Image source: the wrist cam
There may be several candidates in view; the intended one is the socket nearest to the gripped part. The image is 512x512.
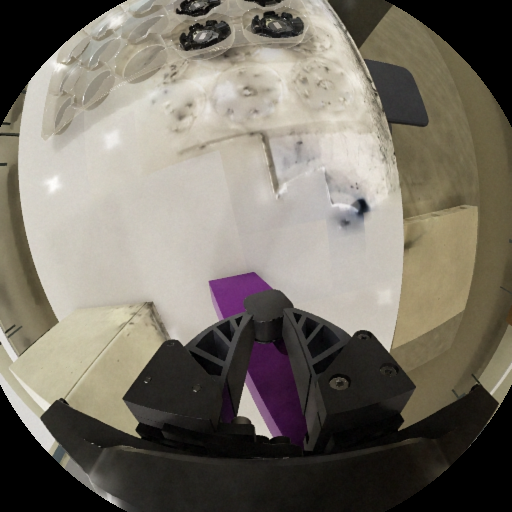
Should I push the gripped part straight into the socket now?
Not yet. Swing the gripped part's tail end 9.1° further from the camera, pivoting on its leading end. Shift the gripped part 16.2 mm to the right and 15.2 mm further from the camera. Then guide it straight in.
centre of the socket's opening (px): [291, 341]
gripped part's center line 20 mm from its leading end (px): [267, 305]
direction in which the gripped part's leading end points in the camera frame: [0.07, 0.90, 0.44]
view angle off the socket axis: 48.0°
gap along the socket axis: 26.5 mm
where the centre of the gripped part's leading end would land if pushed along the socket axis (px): [270, 354]
